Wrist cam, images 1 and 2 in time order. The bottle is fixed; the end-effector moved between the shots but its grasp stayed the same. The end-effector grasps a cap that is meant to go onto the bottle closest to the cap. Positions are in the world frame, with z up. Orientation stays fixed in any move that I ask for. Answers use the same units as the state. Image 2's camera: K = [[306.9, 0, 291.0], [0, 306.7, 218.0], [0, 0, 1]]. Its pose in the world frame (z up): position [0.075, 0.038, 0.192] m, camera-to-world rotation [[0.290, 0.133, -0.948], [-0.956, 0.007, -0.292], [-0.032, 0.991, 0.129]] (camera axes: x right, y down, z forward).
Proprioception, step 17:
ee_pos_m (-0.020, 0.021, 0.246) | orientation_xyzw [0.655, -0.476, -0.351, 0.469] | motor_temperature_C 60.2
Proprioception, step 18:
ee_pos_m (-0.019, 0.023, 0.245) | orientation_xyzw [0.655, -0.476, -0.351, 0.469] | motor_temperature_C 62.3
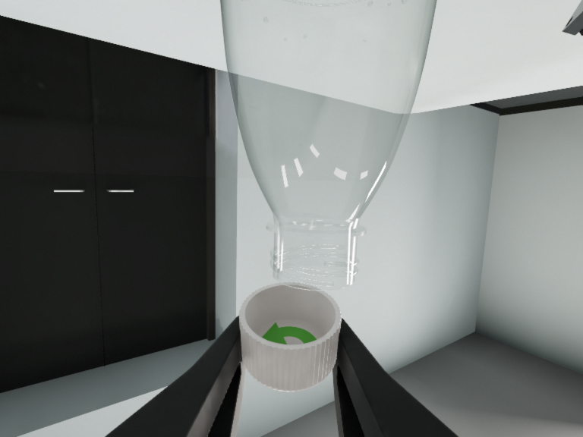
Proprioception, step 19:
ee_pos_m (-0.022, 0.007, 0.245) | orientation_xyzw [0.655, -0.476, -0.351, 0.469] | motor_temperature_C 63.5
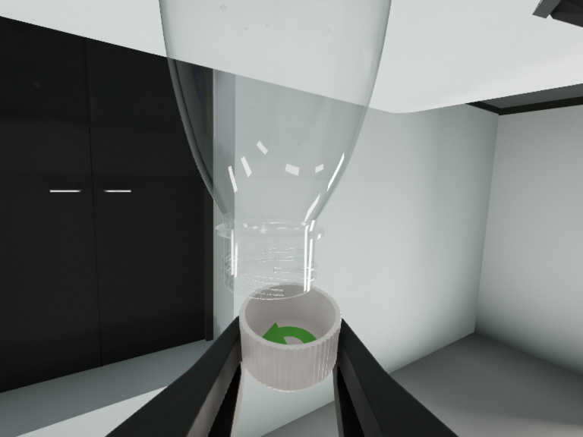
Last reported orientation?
[0.655, -0.476, -0.351, 0.469]

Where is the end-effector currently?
(-0.022, 0.007, 0.245)

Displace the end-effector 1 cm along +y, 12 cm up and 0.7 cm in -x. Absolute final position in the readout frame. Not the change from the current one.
(-0.029, 0.017, 0.365)
